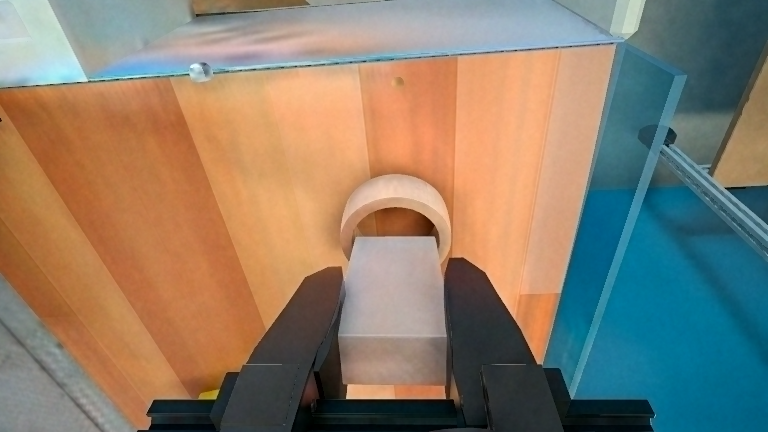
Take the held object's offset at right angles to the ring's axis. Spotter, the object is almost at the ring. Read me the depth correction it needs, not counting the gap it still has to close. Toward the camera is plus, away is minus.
+10.6 mm
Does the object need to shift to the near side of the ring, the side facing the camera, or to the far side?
near
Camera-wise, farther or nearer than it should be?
Farther
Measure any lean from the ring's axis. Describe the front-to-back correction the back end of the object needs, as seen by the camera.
Leaning away from the camera
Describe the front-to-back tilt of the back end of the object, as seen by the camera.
Leaning toward the camera
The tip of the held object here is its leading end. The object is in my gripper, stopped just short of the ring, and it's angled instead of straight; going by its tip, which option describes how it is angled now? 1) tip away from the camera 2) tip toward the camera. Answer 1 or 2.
1
